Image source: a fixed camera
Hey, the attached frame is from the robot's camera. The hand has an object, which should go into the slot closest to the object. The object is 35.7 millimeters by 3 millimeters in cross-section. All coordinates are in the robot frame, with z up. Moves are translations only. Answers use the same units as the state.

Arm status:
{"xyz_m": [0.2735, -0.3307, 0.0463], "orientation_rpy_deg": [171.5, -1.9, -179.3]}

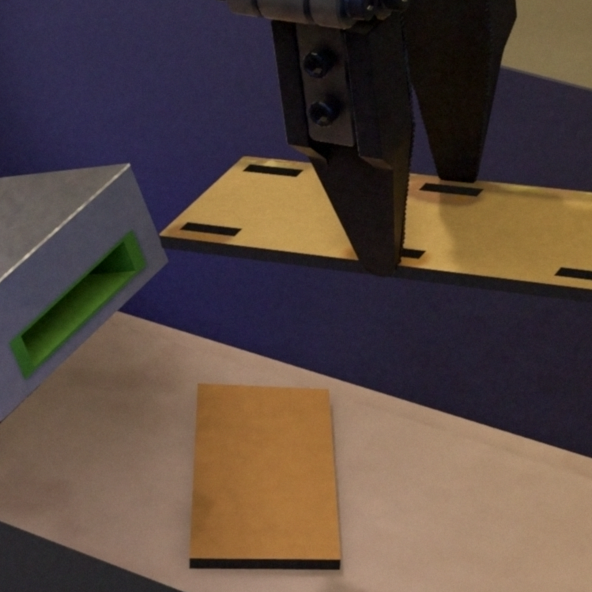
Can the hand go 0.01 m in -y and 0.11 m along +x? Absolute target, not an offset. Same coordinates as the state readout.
[0.3835, -0.3407, 0.0463]
